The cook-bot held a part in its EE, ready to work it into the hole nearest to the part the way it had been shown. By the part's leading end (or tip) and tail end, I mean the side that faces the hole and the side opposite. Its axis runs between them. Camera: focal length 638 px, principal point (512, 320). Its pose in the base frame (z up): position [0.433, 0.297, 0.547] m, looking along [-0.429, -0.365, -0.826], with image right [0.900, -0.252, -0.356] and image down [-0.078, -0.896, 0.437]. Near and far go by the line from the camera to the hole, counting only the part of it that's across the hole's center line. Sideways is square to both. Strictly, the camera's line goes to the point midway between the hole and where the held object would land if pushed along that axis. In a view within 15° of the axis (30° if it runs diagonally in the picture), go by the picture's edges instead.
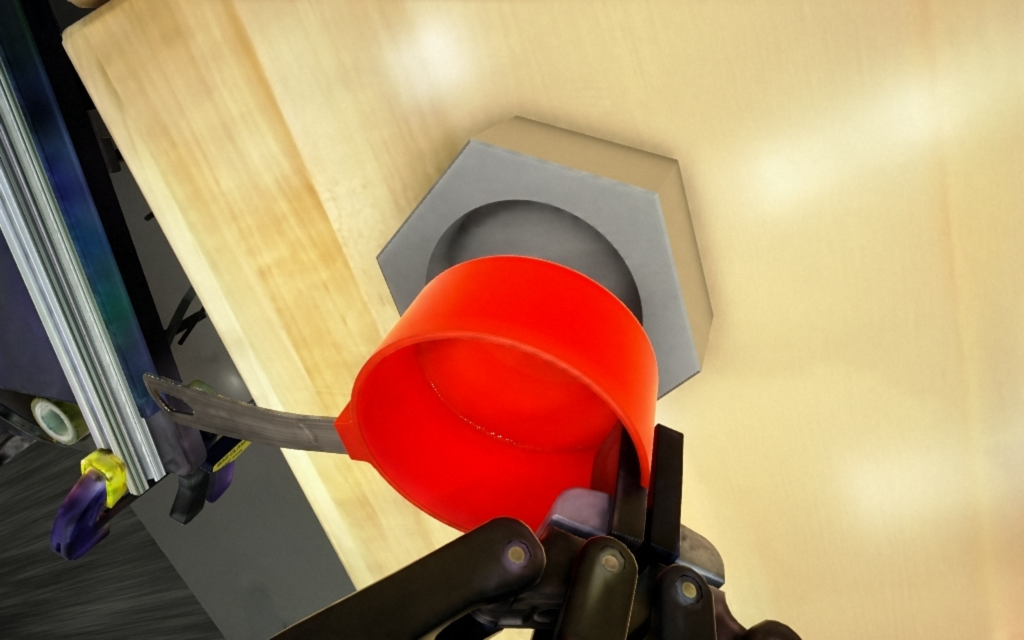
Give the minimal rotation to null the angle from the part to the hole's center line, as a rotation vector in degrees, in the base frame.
[-11, -2, 0]

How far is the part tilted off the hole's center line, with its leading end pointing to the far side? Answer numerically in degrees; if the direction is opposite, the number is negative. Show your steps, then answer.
Leading end at (529, 360)
30 mm back along its center line: (497, 440)
If it were straight, that would be at (487, 422)
The difference has a component of 10.1 px to the far side
At about 3.07 px/mm, that's 10.1 / 3.07 = 3.3 mm
Its tail end leans asin(3.3 / 30) = 6° that way, so its leading end points to the near side
=> -6

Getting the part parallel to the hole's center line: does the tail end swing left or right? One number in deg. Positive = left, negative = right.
9

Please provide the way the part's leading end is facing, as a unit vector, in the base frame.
[-0.03, 0.19, -0.98]

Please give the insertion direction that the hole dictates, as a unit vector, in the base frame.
[0.00, 0.00, -1.00]
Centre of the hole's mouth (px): (527, 311)
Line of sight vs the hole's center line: 33 deg
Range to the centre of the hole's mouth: 20.2 cm
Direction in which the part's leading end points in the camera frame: [0.28, -0.59, 0.75]
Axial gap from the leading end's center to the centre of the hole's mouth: 26.6 mm
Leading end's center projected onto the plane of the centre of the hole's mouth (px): (558, 318)
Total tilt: 11 deg
